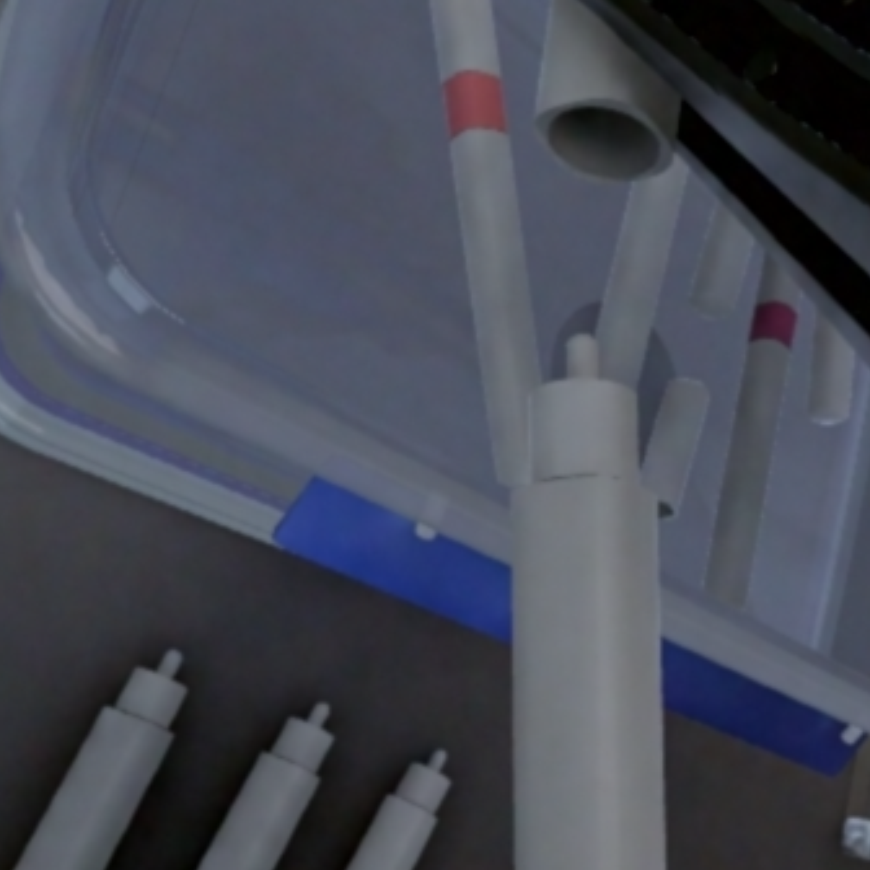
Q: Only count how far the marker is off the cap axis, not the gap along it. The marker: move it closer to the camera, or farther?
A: Closer

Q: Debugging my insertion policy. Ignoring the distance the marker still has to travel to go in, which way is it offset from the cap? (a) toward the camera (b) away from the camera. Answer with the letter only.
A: b

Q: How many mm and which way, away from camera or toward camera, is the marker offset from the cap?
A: 1 mm away from the camera.

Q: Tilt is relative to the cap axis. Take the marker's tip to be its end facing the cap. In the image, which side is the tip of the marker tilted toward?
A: Left

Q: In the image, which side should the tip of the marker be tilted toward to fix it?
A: Right

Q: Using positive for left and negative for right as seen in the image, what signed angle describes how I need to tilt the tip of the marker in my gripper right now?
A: -8°
